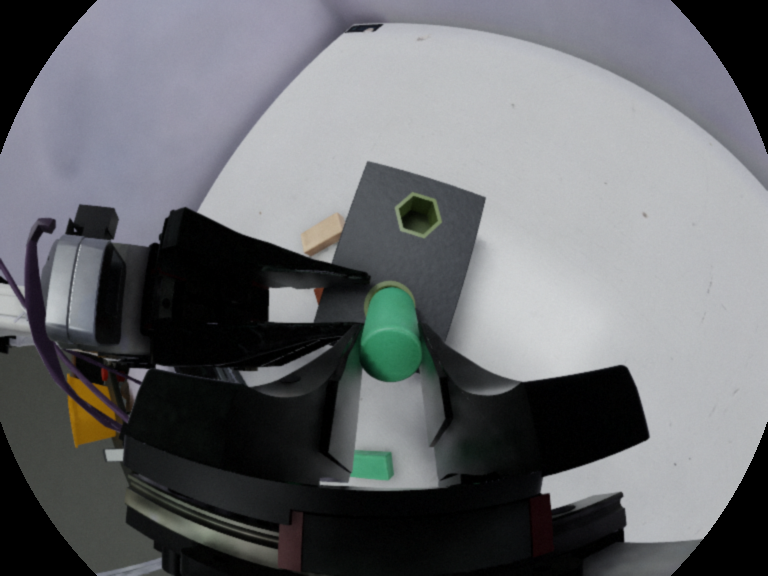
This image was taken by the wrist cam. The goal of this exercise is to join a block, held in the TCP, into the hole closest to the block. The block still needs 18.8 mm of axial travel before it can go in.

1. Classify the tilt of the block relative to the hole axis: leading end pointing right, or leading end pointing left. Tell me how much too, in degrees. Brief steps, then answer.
Leading end at (391, 308)
50 mm back along its center line: (391, 344)
If it were straight, that would be at (391, 314)
The difference has a component of 0.2 px left
At about 2.05 px/mm, that's 0.2 / 2.05 = 0.1 mm
Its tail end leans asin(0.1 / 50) = 0° that way
=> 0°
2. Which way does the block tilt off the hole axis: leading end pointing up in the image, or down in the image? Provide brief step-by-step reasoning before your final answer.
Leading end at (391, 308)
50 mm back along its center line: (391, 344)
If it were straight, that would be at (391, 314)
The difference has a component of 30.8 px down in the image
At about 2.03 px/mm, that's 30.8 / 2.03 = 15.2 mm
Its tail end leans asin(15.2 / 50) = 18° that way, so its leading end points up in the image
=> Up
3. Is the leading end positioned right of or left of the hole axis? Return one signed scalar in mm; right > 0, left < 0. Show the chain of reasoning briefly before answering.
Leading end at (391, 308), hole at (389, 306)
Gap along the axis ≈ 18.8 mm
Pushed straight in, it lands at (391, 307)
Its miss has a component of 2.1 px right
Scale that way ≈ 1.38 px/mm
Offset = 2.1 / 1.38 = 1.5 mm
=> 1.5
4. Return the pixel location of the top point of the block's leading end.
(391, 286)
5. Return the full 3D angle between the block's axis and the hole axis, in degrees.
18°
